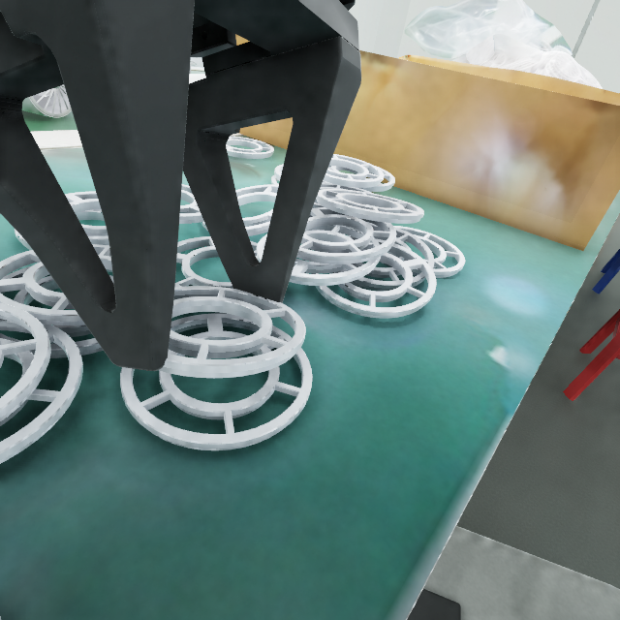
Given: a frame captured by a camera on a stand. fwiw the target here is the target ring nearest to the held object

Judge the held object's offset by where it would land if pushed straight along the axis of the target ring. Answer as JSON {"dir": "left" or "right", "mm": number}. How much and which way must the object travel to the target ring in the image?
{"dir": "right", "mm": 3}

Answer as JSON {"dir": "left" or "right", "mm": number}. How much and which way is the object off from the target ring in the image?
{"dir": "left", "mm": 3}

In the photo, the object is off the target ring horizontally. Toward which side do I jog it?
The right side

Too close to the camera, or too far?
Too far.

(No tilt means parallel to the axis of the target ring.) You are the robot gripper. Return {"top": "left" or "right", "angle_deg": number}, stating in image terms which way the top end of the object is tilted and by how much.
{"top": "right", "angle_deg": 2}

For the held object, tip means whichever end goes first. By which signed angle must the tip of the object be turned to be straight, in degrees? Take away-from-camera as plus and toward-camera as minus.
+12°

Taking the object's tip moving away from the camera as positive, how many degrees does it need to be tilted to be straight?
12°

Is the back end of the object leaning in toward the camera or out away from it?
away
